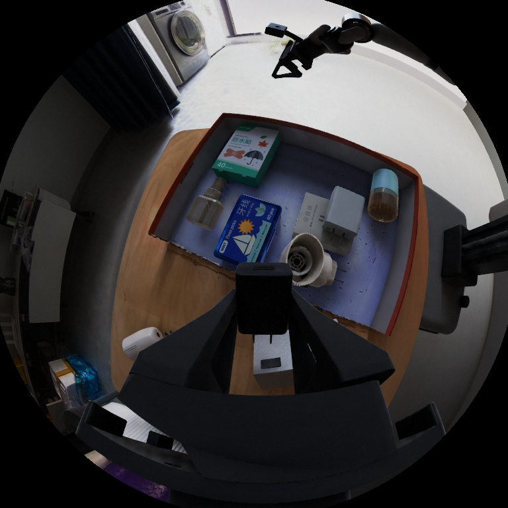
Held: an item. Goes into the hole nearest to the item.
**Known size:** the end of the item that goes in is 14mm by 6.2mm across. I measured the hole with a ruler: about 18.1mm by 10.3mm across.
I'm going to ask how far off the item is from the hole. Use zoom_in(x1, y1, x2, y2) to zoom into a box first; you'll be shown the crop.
zoom_in(200, 280, 310, 390)
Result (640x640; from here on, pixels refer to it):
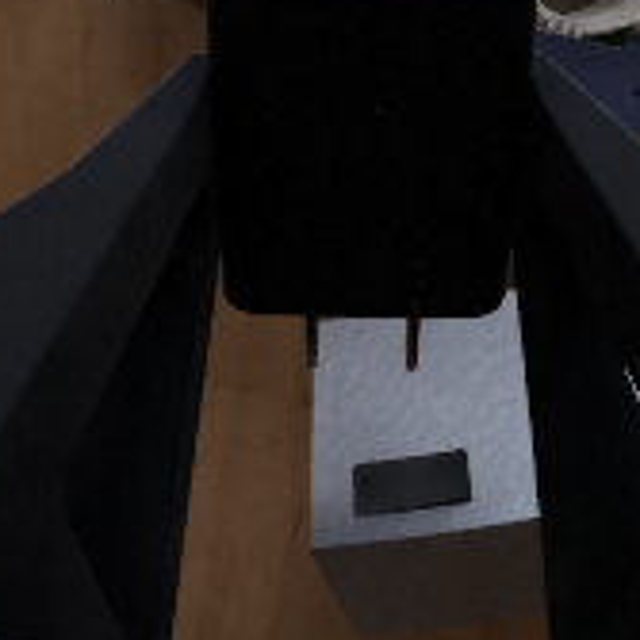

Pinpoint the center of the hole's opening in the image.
x=411, y=483

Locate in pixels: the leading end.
x=361, y=355

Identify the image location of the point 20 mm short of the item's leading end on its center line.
x=365, y=239

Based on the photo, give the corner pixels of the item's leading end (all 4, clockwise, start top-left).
x=308, y=338, x=415, y=340, x=416, y=373, x=305, y=371

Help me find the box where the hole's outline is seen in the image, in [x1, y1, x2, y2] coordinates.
[352, 448, 472, 518]

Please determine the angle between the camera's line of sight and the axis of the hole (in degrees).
32

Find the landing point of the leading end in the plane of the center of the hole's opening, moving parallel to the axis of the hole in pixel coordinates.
x=409, y=492

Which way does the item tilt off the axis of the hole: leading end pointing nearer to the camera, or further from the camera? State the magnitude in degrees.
3° nearer

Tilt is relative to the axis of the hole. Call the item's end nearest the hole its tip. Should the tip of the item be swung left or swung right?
It should be swung right.

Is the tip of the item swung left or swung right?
It's swung left.

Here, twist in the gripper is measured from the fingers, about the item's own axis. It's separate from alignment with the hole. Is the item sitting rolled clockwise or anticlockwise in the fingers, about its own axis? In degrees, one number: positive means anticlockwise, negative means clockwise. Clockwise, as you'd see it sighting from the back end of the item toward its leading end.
-1
